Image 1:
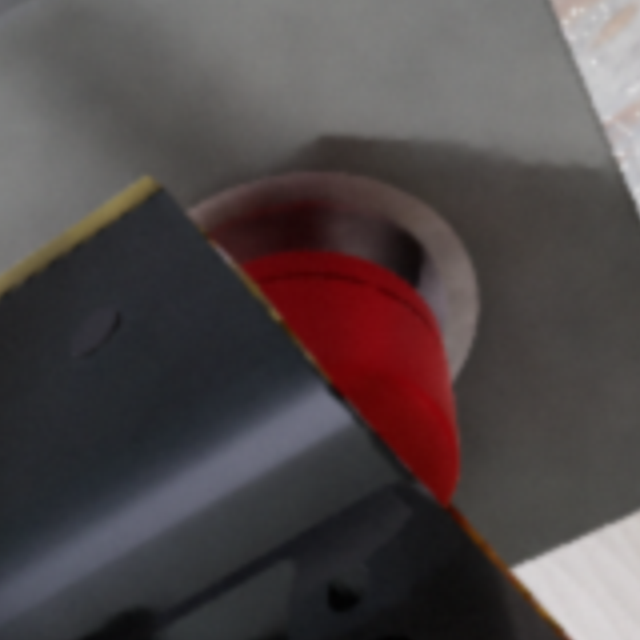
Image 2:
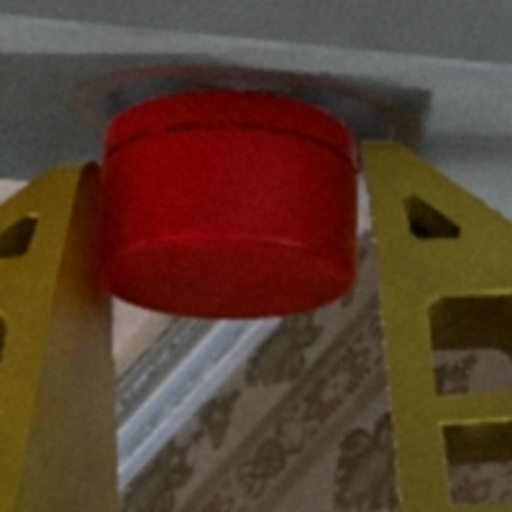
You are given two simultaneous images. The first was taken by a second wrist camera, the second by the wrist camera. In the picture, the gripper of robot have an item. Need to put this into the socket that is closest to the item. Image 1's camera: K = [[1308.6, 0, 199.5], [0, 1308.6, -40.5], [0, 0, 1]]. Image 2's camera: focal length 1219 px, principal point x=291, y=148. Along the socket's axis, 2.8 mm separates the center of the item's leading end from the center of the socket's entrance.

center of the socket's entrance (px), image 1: x=296, y=330
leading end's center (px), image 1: x=310, y=354
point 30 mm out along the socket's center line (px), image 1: x=357, y=544
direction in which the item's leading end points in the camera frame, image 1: [0.05, -0.44, 0.90]
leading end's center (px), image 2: x=228, y=147
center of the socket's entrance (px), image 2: x=243, y=125
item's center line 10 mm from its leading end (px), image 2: x=226, y=227
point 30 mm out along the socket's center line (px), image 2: x=223, y=385
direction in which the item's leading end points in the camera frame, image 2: [0.00, -0.91, 0.42]
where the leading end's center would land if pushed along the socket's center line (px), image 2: x=230, y=125
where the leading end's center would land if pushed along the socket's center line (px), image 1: x=305, y=338
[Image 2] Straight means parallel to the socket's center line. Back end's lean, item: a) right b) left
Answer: a
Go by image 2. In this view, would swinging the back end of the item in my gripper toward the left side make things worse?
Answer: No
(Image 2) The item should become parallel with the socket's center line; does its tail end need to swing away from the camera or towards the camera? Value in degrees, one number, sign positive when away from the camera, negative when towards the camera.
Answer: +9.7
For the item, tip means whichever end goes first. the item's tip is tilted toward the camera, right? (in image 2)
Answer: no
